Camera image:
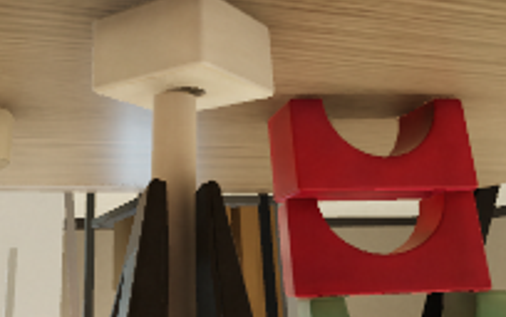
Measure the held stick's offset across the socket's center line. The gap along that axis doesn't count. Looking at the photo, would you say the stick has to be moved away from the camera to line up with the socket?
Yes
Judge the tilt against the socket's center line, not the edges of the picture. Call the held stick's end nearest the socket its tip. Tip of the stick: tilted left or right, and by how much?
Right by 2°
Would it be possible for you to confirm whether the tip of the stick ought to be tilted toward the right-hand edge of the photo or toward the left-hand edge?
It ought to be tilted toward the left-hand edge.
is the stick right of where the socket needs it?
no
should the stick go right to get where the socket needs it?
yes
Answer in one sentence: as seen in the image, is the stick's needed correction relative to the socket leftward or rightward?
Its needed correction is rightward.
